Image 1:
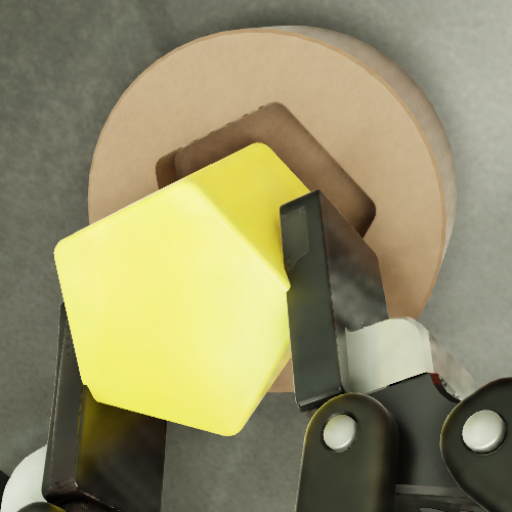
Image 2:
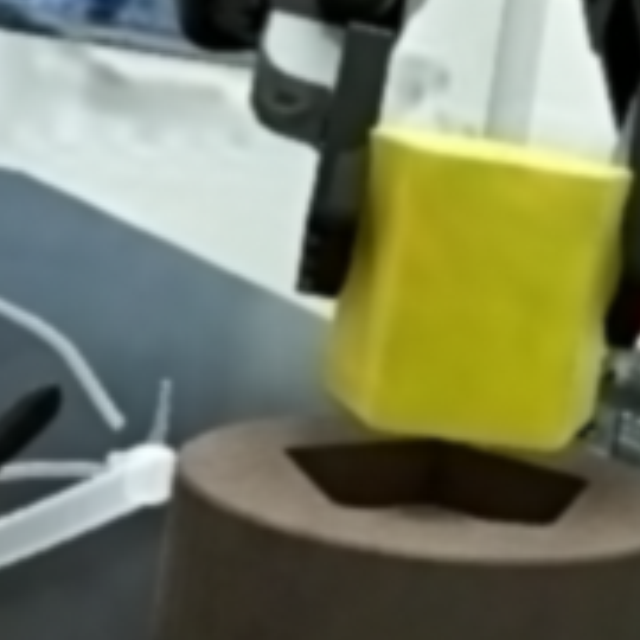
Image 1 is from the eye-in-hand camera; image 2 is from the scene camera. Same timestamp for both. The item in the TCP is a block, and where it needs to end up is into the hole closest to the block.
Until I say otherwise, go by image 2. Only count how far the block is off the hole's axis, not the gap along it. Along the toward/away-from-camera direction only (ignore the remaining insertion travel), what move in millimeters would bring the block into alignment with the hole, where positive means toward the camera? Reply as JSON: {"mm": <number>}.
{"mm": 3.6}
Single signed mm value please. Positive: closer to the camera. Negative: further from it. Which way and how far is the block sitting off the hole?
-3.6
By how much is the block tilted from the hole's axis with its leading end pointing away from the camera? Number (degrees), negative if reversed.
0
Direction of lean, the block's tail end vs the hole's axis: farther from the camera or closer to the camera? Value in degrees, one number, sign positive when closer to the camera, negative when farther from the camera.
0
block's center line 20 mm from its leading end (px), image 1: (212, 280)
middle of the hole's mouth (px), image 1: (258, 221)
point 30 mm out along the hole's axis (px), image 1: (211, 259)
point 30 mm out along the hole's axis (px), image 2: (472, 277)
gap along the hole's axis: 9.1 mm
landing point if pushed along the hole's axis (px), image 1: (259, 240)
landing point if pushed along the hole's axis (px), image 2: (451, 472)
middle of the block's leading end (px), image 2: (461, 413)
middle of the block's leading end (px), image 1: (246, 251)
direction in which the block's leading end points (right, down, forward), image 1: [0.25, -0.29, 0.92]
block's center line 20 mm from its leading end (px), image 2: (483, 281)
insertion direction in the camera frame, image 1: [0.24, -0.28, 0.93]
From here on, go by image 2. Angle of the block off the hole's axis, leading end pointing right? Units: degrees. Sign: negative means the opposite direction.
-1
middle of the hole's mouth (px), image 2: (441, 477)
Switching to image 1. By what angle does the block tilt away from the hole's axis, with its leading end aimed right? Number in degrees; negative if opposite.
1
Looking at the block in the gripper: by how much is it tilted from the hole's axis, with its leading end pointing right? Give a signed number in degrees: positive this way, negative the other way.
1
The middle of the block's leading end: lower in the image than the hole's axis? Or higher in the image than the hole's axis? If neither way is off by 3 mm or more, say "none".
lower
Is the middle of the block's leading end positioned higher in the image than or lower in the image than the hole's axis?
lower
